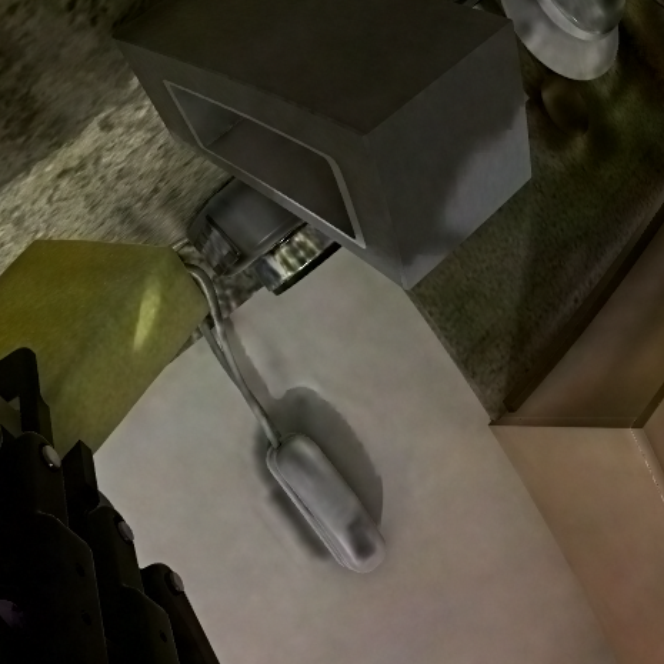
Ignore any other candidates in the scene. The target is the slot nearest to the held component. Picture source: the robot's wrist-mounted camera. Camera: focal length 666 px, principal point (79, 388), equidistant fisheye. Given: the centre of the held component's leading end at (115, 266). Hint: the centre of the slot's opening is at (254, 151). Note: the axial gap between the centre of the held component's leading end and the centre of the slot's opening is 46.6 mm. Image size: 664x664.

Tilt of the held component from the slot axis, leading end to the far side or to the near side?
Far side
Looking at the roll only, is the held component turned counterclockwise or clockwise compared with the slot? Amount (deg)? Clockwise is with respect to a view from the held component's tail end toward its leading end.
9.9 degrees counterclockwise
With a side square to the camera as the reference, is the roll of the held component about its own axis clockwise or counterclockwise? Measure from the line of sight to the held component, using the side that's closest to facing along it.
Clockwise
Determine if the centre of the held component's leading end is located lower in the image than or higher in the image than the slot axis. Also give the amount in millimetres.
1 mm lower
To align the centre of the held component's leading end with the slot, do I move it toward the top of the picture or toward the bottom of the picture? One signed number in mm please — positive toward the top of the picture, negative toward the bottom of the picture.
1
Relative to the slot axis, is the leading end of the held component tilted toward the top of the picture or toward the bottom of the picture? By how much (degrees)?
8.1 degrees up
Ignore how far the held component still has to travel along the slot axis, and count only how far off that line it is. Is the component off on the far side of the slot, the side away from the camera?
Yes
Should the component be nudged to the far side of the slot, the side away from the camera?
No
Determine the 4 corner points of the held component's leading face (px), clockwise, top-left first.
(36, 235), (175, 242), (214, 306), (73, 283)
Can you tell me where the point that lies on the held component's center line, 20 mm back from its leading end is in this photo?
(72, 314)
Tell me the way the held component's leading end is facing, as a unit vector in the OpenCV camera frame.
[0.63, -0.74, 0.25]
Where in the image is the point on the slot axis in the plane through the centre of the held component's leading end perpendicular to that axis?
(117, 258)
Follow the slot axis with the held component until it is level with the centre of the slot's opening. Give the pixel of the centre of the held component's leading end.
(236, 170)
